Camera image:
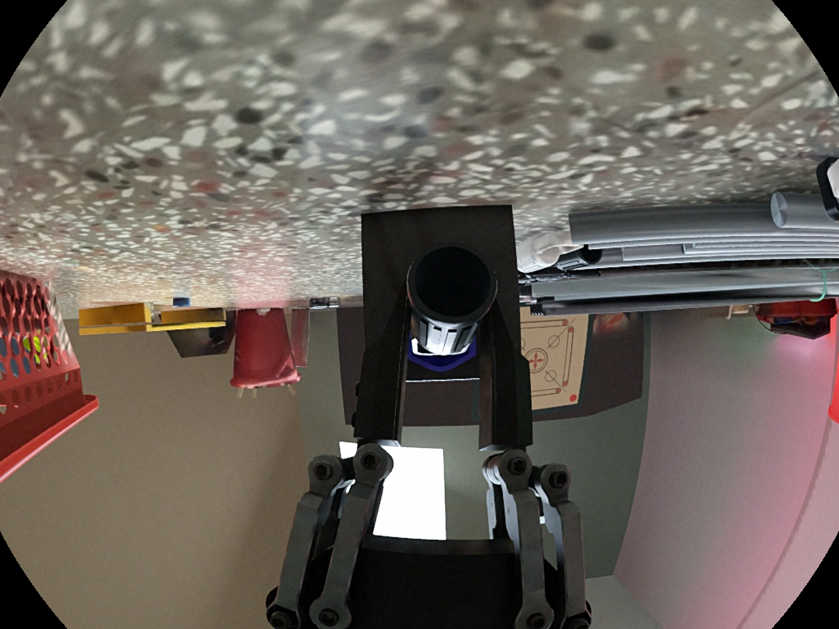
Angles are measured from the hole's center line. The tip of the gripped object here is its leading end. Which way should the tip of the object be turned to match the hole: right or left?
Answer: Right

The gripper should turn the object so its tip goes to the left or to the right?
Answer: So the tip goes to the right.

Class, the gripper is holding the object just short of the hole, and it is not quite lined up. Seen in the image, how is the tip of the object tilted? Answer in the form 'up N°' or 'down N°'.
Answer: down 20°

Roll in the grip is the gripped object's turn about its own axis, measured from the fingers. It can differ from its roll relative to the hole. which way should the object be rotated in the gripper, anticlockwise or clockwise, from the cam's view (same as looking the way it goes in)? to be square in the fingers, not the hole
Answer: clockwise
